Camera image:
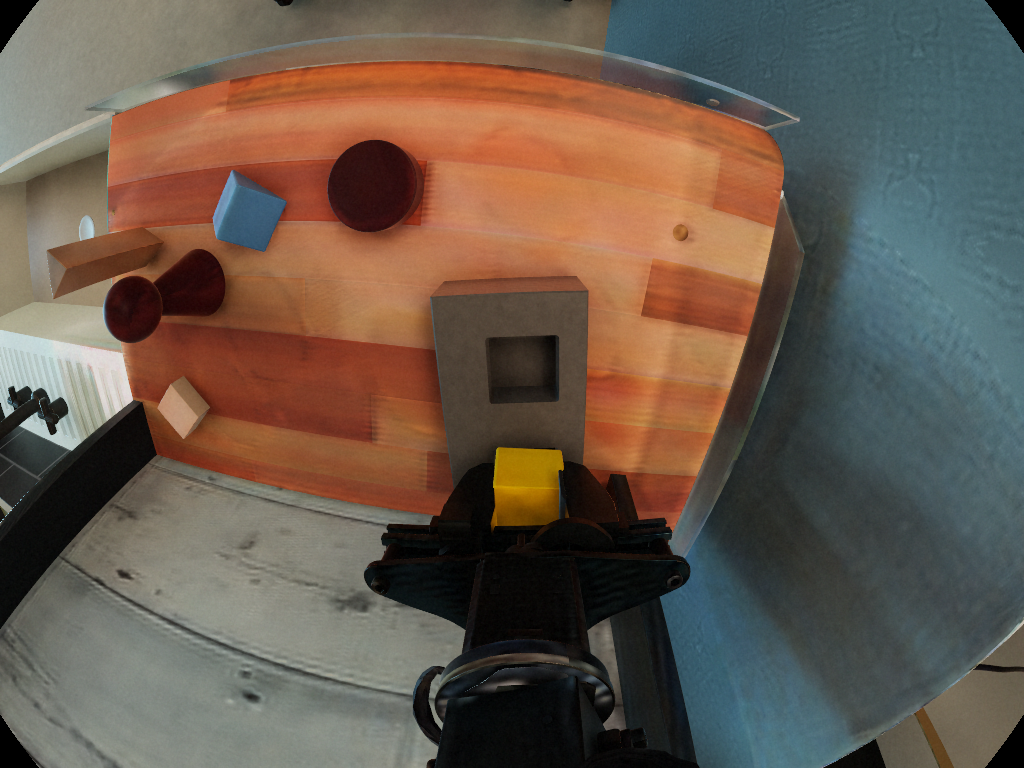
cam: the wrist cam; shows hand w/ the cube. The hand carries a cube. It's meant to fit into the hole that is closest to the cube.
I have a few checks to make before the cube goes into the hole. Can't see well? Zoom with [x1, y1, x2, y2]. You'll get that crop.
[450, 400, 590, 540]
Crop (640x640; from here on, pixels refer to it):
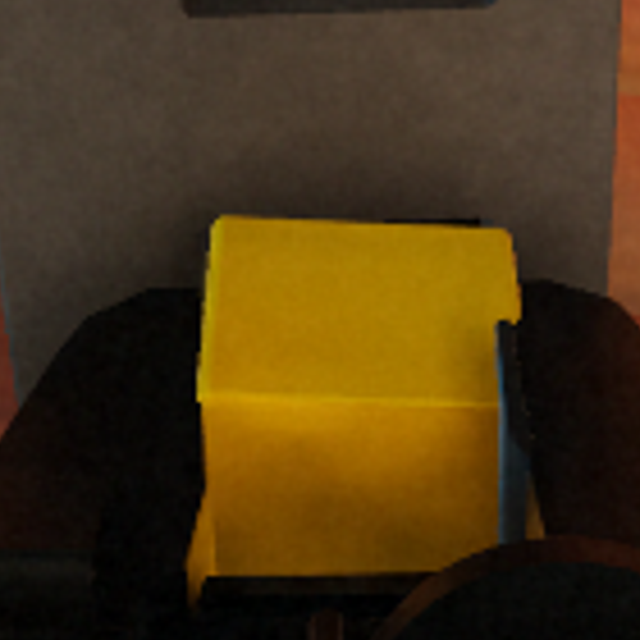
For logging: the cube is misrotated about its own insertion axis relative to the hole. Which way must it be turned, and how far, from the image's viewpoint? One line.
counterclockwise 5 degrees
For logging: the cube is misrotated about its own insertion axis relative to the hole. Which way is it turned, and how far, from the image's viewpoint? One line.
clockwise 5 degrees
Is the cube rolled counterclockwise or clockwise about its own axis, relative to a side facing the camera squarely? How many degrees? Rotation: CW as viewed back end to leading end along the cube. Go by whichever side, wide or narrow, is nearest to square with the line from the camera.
5° clockwise
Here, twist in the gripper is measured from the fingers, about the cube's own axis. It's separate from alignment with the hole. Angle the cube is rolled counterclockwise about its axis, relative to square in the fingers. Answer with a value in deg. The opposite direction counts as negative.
-5
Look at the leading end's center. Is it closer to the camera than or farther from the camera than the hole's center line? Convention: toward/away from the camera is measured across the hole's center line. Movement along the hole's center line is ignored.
closer
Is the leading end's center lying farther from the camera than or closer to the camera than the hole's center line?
closer
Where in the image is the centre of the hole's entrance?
(350,342)
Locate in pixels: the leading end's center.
(353,337)
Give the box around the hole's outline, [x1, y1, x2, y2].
[197, 217, 496, 455]
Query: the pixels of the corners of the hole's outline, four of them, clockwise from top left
(197,226), (496,217), (491,446), (215,455)
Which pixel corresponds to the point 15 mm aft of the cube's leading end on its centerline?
(354,434)
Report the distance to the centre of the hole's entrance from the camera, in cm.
19.7 cm
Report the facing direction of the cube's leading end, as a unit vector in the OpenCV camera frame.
[0.02, -0.42, 0.91]
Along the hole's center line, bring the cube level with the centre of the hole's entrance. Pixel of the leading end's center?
(352,307)
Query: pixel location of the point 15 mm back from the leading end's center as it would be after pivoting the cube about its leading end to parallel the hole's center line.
(356,433)
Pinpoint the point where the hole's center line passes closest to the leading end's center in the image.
(351,372)
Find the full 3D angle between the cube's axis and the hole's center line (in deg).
1
